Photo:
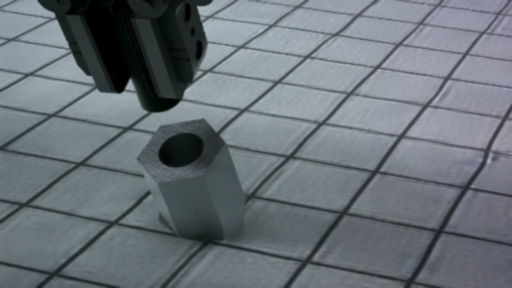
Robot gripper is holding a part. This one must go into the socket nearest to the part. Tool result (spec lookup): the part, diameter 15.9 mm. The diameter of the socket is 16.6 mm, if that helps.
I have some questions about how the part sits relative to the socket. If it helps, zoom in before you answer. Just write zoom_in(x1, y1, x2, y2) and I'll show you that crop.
zoom_in(20, 10, 250, 240)
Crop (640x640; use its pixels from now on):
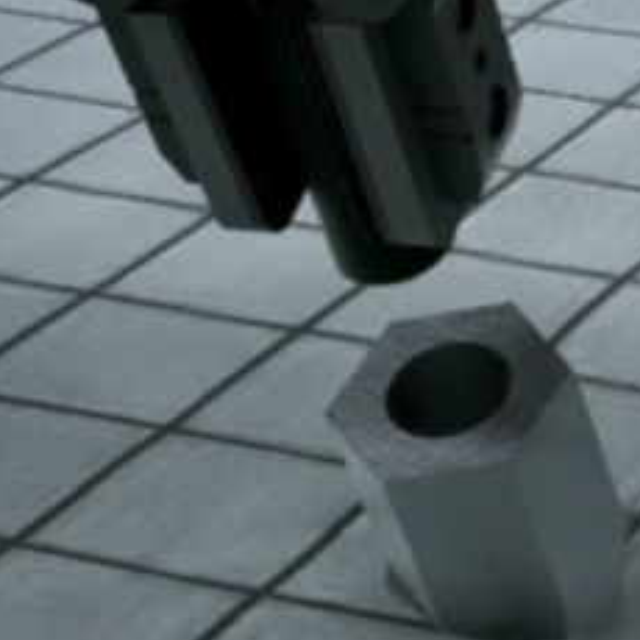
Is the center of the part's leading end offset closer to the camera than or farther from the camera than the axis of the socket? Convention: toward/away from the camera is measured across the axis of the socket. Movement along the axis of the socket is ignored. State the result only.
farther
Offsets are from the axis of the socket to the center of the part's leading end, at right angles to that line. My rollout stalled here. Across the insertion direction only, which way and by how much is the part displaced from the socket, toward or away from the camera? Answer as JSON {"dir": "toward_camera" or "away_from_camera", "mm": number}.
{"dir": "away_from_camera", "mm": 3.6}
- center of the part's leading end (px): x=394, y=242
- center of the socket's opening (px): x=448, y=389
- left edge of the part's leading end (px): x=334, y=264
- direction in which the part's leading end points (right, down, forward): [0.21, 0.69, 0.69]
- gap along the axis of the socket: 23.4 mm
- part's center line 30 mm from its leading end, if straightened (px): x=326, y=64
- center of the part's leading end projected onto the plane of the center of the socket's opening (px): x=443, y=370
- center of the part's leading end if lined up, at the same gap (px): x=398, y=261
